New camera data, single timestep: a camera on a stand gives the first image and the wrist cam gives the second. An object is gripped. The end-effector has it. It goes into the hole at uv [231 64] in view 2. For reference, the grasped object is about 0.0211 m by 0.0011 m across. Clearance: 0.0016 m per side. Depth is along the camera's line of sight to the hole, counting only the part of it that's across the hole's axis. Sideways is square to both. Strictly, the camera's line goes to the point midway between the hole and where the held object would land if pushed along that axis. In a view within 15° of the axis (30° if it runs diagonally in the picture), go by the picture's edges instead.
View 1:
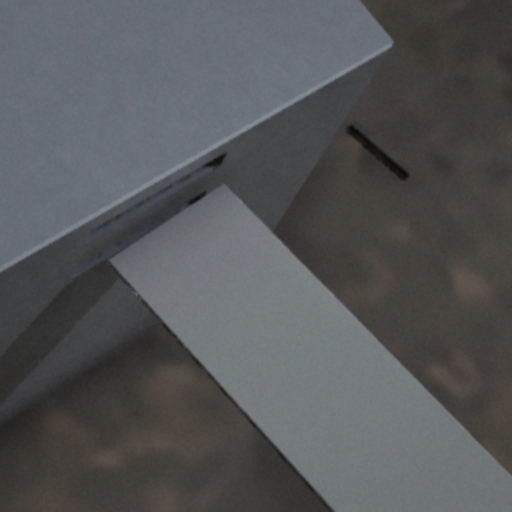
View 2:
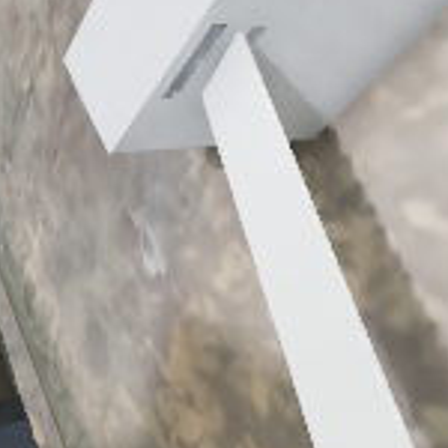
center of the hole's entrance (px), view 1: [140, 234]
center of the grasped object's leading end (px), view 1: [166, 223]
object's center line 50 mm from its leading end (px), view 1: [403, 471]
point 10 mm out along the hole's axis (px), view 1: [180, 287]
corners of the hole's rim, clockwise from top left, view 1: [75, 267], [207, 190], [200, 203], [70, 280]
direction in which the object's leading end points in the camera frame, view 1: [-0.62, -0.63, 0.47]
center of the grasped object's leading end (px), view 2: [220, 65]
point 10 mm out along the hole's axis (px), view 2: [252, 94]
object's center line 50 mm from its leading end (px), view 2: [290, 254]
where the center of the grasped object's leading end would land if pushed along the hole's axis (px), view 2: [216, 58]
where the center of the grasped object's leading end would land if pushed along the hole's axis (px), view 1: [157, 211]

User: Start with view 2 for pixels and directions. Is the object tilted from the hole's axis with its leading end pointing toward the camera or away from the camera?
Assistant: away

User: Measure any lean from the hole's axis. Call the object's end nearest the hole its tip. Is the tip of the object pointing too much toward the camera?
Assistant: No

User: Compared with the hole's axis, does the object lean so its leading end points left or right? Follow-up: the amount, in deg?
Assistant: right, 10°

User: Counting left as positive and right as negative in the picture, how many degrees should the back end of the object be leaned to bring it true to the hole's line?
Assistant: -10°

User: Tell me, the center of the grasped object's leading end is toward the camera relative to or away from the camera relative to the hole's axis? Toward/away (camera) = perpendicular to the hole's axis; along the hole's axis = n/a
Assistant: toward

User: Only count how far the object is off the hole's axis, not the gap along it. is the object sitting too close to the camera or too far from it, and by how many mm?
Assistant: too close to the camera, 6.0 mm

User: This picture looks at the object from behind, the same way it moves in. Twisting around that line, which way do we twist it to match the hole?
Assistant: Clockwise.

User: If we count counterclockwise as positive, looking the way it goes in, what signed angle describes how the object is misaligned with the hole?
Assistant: 8°

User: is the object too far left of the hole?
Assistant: yes

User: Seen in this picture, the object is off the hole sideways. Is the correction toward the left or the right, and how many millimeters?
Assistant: Toward the right, 2.2 mm

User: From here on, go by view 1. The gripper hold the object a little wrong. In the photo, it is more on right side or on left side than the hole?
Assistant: Right side

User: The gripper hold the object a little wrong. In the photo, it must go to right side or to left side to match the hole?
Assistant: Left side
